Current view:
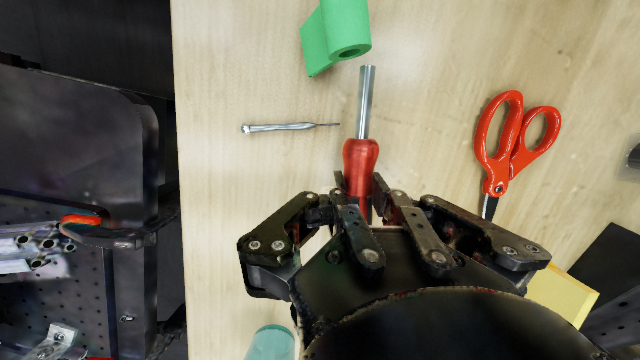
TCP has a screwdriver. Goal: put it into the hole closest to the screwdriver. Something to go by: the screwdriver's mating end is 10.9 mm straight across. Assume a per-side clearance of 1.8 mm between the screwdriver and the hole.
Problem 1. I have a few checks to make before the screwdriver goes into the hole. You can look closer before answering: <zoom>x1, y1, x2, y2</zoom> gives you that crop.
<zoom>330, 30, 440, 140</zoom>
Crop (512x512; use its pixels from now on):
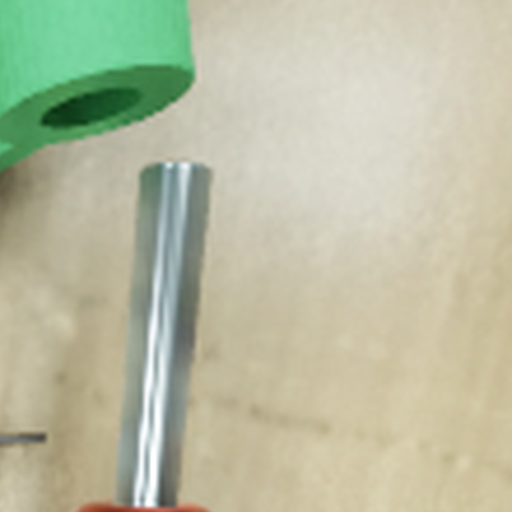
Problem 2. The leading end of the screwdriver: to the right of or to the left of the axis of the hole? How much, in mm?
11.0 mm right
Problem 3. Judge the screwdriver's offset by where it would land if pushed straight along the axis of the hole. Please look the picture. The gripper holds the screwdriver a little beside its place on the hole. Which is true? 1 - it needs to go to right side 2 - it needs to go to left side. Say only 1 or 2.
2
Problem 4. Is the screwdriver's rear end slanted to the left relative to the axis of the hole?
Yes
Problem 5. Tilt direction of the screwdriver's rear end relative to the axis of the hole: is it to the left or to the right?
Left
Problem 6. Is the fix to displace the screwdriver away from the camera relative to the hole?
No
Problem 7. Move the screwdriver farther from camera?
No
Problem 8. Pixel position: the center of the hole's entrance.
(90, 109)
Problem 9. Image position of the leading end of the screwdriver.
(176, 169)
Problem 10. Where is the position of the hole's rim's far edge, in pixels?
(94, 123)
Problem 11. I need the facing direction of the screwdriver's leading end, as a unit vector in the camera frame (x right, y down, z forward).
[0.02, -0.95, -0.32]
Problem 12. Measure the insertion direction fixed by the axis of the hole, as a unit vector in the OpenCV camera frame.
[-0.18, -0.94, -0.27]
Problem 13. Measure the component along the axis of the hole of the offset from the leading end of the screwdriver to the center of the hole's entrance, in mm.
8.6
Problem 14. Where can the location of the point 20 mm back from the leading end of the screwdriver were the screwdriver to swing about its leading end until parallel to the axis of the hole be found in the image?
(190, 312)
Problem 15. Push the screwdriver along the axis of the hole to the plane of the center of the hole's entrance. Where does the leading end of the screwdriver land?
(169, 104)
